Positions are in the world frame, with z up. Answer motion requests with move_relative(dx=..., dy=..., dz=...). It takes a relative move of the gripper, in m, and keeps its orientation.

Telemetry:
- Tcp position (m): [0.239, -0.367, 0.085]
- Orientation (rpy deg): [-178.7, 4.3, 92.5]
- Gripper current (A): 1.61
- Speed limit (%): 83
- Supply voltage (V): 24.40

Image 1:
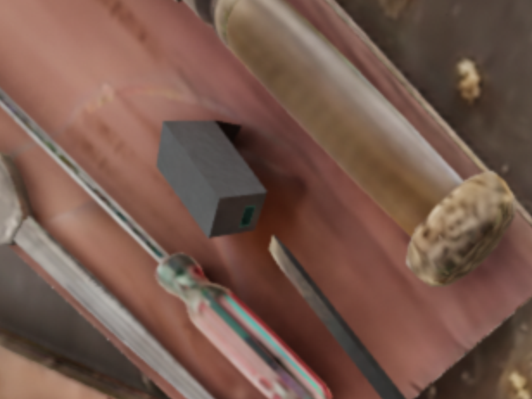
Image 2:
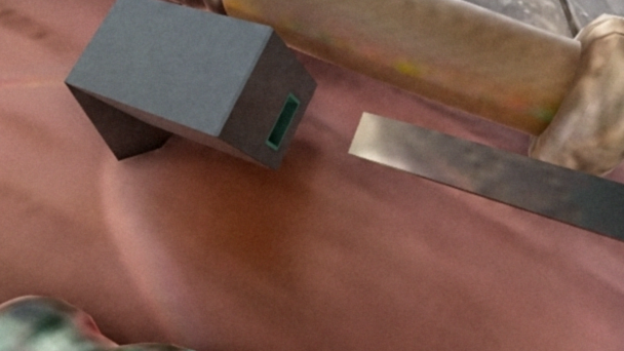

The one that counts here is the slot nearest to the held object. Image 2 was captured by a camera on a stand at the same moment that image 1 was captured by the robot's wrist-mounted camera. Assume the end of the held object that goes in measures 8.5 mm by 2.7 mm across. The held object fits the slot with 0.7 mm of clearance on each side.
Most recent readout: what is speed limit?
83%
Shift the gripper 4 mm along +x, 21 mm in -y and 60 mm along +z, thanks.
move_relative(dx=0.004, dy=-0.021, dz=0.060)
